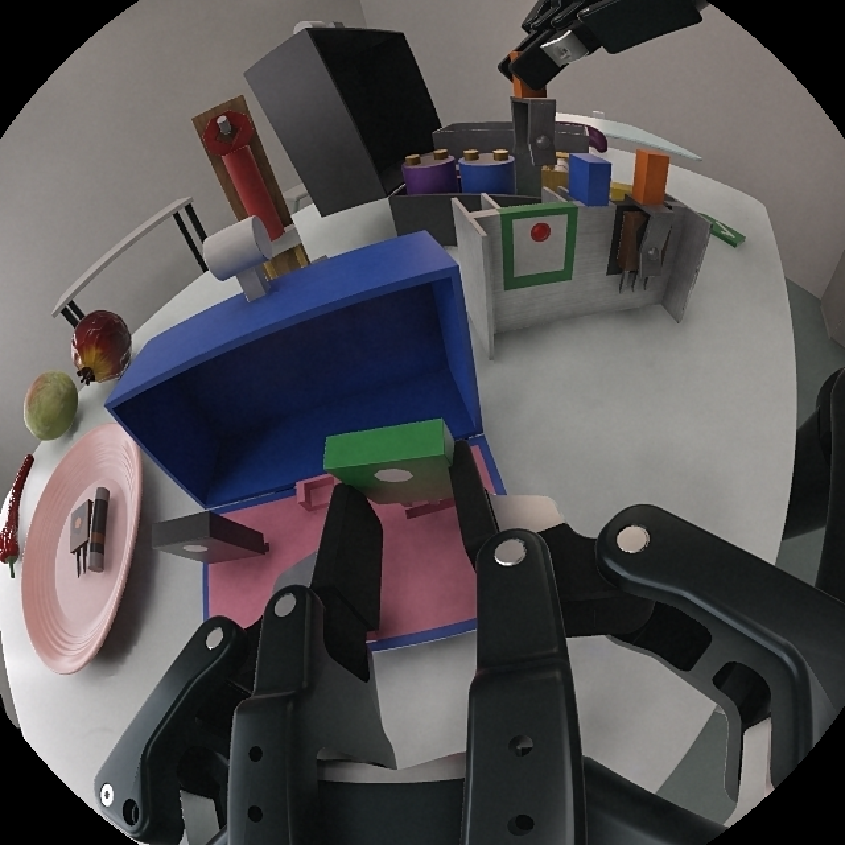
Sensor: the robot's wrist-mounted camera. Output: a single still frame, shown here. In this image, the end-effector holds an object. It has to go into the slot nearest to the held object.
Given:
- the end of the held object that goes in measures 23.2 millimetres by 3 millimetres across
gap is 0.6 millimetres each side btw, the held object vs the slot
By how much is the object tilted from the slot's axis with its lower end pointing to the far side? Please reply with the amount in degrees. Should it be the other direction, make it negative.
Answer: +4
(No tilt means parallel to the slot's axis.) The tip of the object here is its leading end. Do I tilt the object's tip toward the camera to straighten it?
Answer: Yes.
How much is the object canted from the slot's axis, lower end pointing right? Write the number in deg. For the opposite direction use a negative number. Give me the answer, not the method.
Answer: +8
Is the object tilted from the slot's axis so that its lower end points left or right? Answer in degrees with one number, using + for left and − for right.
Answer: -8
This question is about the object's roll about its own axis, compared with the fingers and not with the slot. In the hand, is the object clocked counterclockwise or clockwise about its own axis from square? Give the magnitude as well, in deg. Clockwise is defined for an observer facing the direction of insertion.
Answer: clockwise, 13 degrees
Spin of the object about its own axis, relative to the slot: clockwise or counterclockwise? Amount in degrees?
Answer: clockwise, 13 degrees
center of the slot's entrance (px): (437, 505)
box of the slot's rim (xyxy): [405, 493, 469, 518]
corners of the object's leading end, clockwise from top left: (409, 503), (466, 497), (467, 502), (409, 508)
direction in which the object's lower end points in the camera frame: [0.28, 0.45, 0.85]
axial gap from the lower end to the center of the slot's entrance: 2.8 mm
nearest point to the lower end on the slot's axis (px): (436, 503)
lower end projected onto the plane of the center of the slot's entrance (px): (438, 505)
